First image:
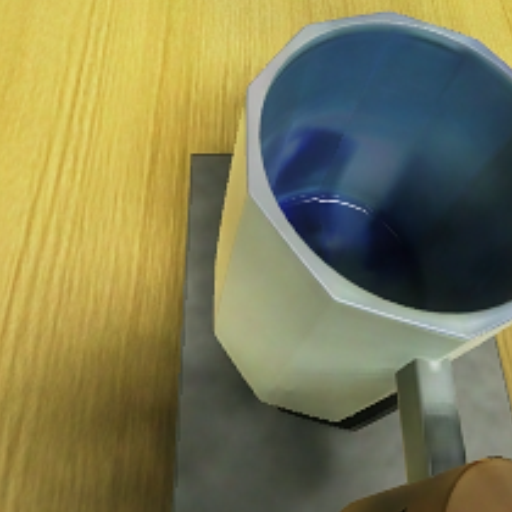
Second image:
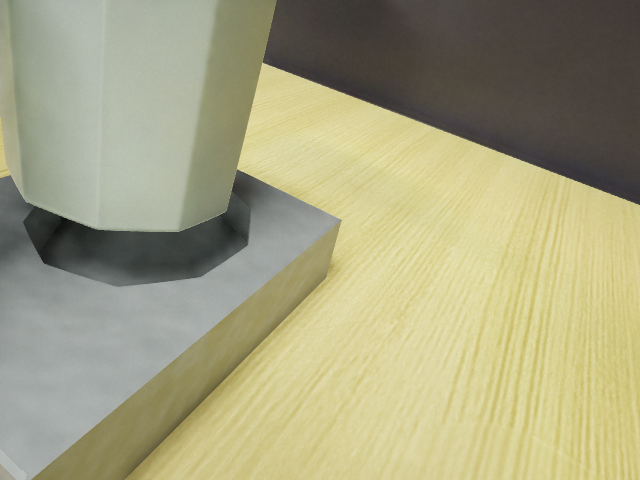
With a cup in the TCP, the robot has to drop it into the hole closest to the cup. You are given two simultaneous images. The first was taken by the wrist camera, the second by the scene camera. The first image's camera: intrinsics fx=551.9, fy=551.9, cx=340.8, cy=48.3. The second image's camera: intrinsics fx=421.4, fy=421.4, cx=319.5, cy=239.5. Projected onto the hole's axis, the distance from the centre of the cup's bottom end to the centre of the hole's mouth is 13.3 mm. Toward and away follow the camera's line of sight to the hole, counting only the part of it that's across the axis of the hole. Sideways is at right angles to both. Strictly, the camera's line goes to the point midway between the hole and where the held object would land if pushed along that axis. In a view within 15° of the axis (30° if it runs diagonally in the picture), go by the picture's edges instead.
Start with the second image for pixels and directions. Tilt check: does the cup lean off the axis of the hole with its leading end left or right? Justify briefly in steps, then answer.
Leading end at (131, 176)
50 mm back along its center line: (142, 47)
If it were straight, that would be at (121, 44)
The difference has a component of 20.5 px right
At about 3.25 px/mm, that's 20.5 / 3.25 = 6.3 mm
Its back end leans asin(6.3 / 50) = 7° that way, so its leading end points left
Answer: Left
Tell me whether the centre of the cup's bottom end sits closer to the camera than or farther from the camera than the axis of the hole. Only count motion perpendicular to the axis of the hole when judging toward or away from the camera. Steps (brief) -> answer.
The second image: leading end at (131, 176), hole at (148, 214)
The first image: leading end at (323, 289), hole at (342, 296)
Let g be the gap along the axis, d the offset away from the second image's camera, and s the offset to the right in the second image
s ≈ -5.6 mm
In the second image it looks 15.5 mm out along the axis: 0.83 g + 0.56 d + 0.01 s = 15.5
In the first image it looks -6.6 mm across the axis (right is positive): -0.98 d - 0.22 s = -6.6
Solving: g = 13.4 mm, d = 8.0 mm
Answer: Farther
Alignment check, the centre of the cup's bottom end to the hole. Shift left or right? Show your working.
Leading end at (131, 176), hole at (148, 214)
Gap along the axis ≈ 13.3 mm
Pushed straight in, it lands at (133, 204)
Its miss has a component of 14.5 px left
Scale that way ≈ 2.61 px/mm
Offset = 14.5 / 2.61 = 5.6 mm
Answer: Right
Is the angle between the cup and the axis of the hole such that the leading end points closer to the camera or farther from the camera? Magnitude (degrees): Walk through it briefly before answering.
If it were straight, the cup would be seen about 61° from end-on
It's seen about 62° from end-on
Its back end leans 62 - 61 = 1° farther from the camera, so its leading end points closer to the camera
Answer: Closer, 1°
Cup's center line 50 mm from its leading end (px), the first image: (360, 233)
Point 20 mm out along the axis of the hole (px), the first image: (353, 285)
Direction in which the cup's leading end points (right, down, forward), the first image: [-0.24, 0.65, 0.72]
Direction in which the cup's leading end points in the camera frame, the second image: [-0.30, 0.81, 0.51]
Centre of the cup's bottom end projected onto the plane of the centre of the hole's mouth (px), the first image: (318, 296)
